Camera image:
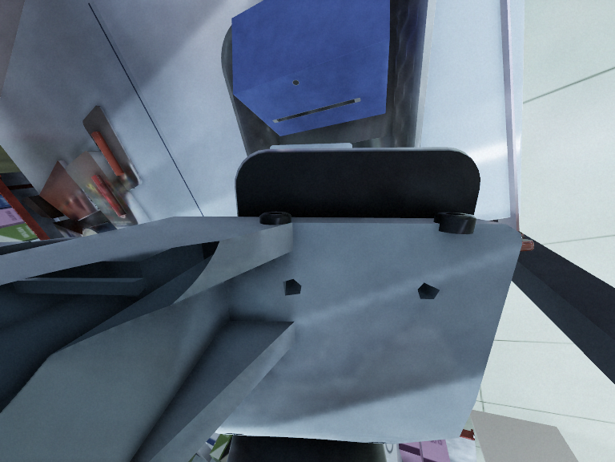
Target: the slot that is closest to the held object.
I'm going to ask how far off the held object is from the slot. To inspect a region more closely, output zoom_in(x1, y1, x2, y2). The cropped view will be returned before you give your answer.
zoom_in(230, 40, 390, 200)
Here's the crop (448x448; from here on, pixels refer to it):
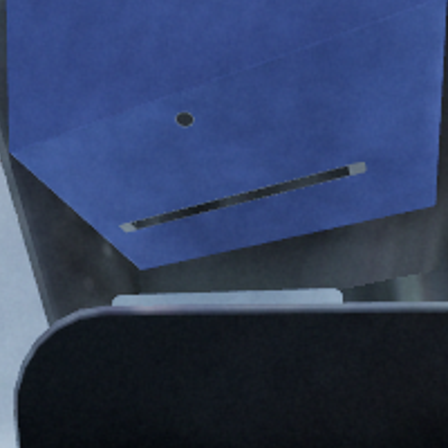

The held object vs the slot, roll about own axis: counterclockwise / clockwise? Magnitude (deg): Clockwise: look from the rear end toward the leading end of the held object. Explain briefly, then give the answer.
Across its leading end, its midline runs from (113, 295) to (341, 288)
Matched to the slot, that would run from (127, 310) to (342, 270)
So it's rolled about 19° clockwise
Answer: 19 degrees clockwise

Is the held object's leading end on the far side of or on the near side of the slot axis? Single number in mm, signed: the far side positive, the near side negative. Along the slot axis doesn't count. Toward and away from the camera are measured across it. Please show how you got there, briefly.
Leading end at (226, 292), slot at (232, 200)
Gap along the axis ≈ 34.5 mm
Pushed straight in, it lands at (225, 178)
Its miss has a component of 21.9 px to the near side
Scale that way ≈ 2.05 px/mm
Offset = 21.9 / 2.05 = 10.7 mm
Answer: -10.7

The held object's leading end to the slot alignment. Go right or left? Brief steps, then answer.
Leading end at (226, 292), slot at (232, 200)
Gap along the axis ≈ 34.5 mm
Pushed straight in, it lands at (225, 178)
Its miss has a component of 6.6 px left
Scale that way ≈ 3.12 px/mm
Offset = 6.6 / 3.12 = 2.1 mm
Answer: Right

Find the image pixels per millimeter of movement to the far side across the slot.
1.9
